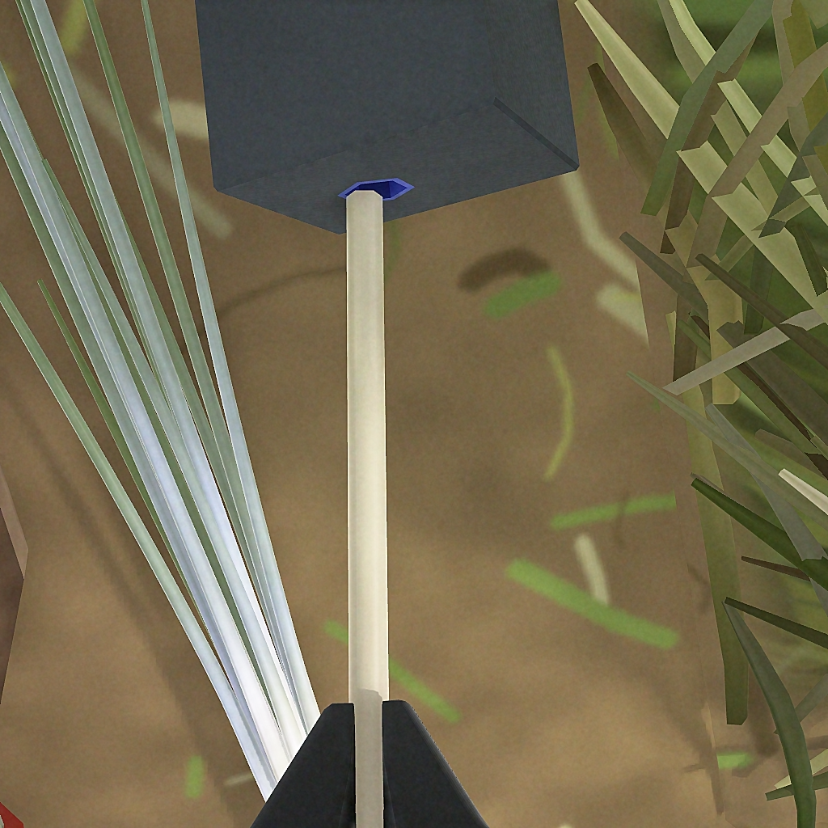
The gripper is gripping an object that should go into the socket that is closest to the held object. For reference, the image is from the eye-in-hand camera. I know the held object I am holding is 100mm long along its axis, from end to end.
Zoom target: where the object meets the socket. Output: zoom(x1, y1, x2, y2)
zoom(230, 80, 520, 370)
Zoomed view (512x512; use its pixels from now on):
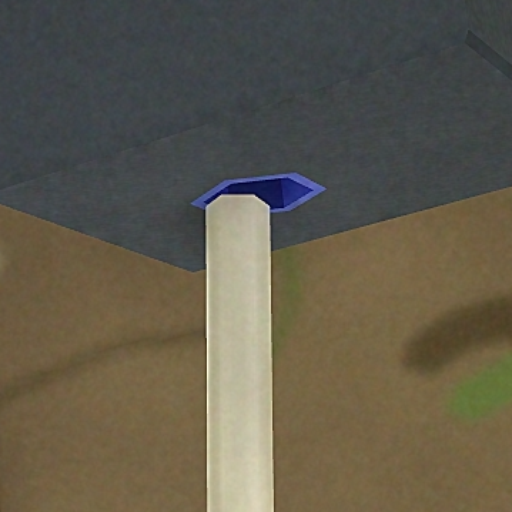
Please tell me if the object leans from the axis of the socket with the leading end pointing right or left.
Right
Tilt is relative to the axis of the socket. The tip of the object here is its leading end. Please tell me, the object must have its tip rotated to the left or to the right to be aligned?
To the left.
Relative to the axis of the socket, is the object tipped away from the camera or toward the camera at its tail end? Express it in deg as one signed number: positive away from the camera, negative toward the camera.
-6
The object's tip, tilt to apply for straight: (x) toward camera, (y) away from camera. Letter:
x
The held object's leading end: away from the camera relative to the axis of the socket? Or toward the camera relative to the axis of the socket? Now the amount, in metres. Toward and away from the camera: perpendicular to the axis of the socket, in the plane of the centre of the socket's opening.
Away, 0.0001 m
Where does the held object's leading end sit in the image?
(237, 206)
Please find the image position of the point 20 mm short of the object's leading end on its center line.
(240, 463)
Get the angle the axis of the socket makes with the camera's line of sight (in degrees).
72°
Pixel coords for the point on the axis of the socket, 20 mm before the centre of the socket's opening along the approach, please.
(288, 457)
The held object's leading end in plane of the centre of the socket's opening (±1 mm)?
Yes
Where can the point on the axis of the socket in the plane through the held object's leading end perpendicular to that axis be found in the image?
(259, 203)
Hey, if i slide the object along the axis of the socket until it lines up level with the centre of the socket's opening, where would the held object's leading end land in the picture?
(237, 198)
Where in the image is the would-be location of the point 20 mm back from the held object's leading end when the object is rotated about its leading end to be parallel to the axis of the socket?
(267, 467)
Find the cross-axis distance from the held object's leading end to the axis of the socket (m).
0.0016 m
